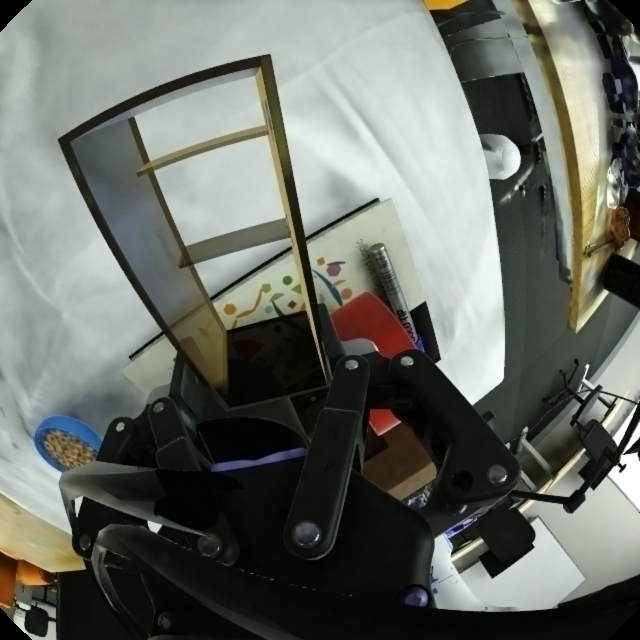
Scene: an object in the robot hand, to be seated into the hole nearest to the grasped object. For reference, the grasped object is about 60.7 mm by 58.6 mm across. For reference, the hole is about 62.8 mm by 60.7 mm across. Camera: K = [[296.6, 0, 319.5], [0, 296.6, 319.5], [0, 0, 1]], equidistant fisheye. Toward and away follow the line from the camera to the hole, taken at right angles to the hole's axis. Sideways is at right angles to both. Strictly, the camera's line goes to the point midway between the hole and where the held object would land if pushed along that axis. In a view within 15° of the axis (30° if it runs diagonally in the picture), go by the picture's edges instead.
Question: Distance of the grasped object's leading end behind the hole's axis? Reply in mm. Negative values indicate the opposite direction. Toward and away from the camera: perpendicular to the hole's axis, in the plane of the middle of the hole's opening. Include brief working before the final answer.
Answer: Leading end at [271, 357], hole at [345, 440]
Gap along the axis ≈ 131.6 mm
Pushed straight in, it lands at [350, 451]
Its miss has a component of 11.5 px toward the viewer
Scale that way ≈ 0.9 px/mm
Offset = 11.5 / 0.9 = 12.8 mm
Final answer: -12.8
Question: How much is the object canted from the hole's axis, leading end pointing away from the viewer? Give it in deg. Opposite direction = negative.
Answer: 17
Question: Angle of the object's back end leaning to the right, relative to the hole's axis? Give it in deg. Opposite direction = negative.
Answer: 10
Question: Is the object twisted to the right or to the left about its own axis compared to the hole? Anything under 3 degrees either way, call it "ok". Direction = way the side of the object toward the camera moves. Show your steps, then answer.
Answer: Across its leading end, its midline runs from [224, 369] to [321, 345]
Matched to the hole, that would run from [225, 376] to [318, 338]
So it's rolled about 11° to the left
Final answer: left
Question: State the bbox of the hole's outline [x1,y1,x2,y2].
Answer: [306, 402, 389, 483]
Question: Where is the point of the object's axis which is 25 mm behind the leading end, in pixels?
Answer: [259, 330]
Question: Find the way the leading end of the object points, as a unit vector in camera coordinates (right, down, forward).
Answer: [0.13, 0.68, 0.72]
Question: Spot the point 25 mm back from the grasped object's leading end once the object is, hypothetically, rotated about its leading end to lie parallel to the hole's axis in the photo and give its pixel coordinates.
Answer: [248, 328]
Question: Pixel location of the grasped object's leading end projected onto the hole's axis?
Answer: [267, 346]
